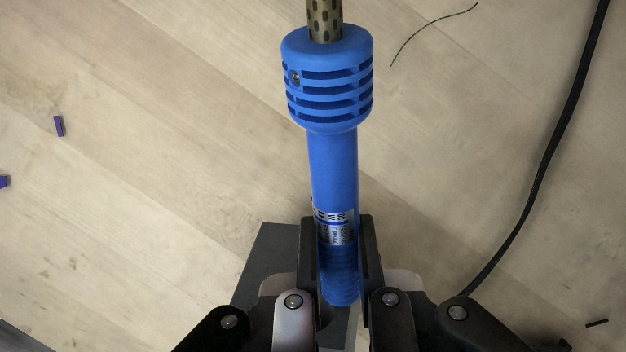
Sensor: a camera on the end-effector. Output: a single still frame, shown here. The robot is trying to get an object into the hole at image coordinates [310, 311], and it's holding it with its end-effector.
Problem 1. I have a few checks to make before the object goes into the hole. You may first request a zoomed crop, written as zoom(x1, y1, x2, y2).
zoom(250, 180, 420, 350)
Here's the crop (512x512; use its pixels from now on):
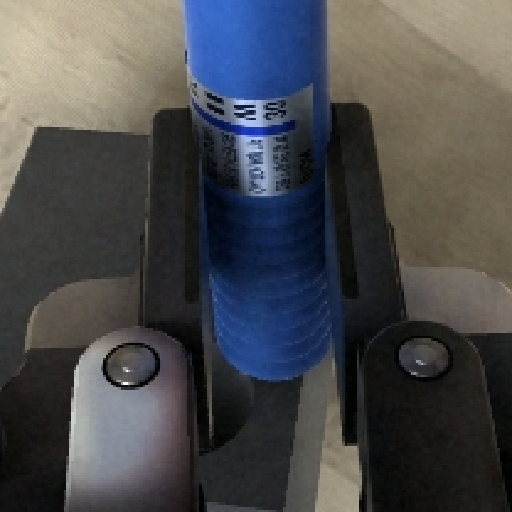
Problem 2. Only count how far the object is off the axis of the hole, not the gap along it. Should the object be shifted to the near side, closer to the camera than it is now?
No
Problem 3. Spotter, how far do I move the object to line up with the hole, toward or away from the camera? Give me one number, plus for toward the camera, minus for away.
-2.4 mm
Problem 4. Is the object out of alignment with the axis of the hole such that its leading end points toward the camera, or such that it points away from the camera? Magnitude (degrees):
away, 2 degrees
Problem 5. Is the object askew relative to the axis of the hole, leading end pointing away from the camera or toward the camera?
away
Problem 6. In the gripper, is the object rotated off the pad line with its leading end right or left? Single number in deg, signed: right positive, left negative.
1
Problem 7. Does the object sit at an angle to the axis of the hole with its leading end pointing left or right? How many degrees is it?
right, 1 degree
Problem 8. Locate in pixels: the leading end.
[274, 332]
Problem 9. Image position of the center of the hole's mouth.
[180, 395]
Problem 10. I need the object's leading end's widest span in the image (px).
118 px
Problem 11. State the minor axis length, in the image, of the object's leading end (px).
96 px
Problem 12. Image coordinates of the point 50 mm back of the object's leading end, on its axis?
[258, 70]
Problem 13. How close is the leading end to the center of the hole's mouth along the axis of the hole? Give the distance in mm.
15.9 mm
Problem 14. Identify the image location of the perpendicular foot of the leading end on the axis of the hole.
[172, 327]
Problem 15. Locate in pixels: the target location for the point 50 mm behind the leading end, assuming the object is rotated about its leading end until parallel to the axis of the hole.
[261, 62]
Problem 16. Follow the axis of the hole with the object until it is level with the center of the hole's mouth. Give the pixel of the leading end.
[277, 400]
